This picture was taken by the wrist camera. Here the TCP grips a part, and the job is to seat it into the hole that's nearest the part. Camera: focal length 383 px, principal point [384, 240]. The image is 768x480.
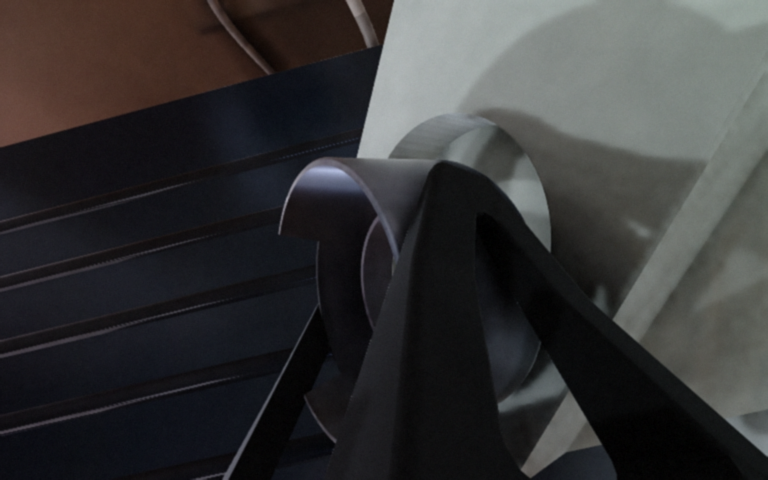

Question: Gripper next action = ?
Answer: Swing the part's back end 3° toward the viewer, pivoting on its leading end. Move the part 13.8 mm toward the top of the picture and 2.0 mm away from the viewer. Then guide it straight in.
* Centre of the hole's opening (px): [437, 237]
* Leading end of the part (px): [437, 283]
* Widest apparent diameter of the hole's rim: 246 px
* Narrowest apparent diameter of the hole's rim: 181 px
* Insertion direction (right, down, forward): [0.79, -0.03, 0.61]
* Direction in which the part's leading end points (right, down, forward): [0.83, -0.07, 0.56]
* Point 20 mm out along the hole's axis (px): [386, 239]
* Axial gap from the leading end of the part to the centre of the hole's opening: 3.8 mm
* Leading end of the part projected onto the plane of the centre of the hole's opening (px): [446, 281]
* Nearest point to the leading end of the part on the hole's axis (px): [428, 237]
